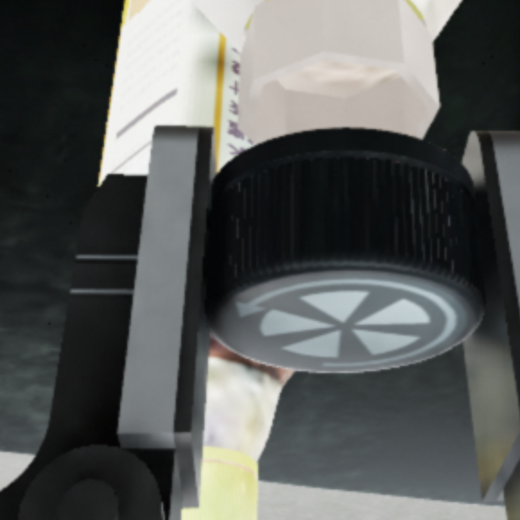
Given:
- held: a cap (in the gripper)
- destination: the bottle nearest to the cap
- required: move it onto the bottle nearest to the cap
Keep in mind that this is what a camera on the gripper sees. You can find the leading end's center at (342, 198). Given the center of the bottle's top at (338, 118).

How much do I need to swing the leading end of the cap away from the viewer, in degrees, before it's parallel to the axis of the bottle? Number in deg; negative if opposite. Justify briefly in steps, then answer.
If it were straight, the cap would be seen about 57° from end-on
It's seen about 61° from end-on
Its back end leans 61 - 57 = 4° away from the viewer, so its leading end points toward the viewer
Answer: 4
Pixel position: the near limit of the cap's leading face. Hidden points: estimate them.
(340, 126)
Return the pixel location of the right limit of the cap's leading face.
(473, 195)
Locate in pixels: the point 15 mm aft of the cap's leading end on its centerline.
(344, 316)
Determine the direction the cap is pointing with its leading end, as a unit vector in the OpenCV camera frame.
[-0.04, -0.81, 0.58]
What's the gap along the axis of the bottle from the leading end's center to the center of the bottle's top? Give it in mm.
12.2 mm
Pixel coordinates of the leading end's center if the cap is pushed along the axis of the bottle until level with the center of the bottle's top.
(340, 118)
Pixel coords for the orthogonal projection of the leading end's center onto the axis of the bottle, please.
(341, 198)
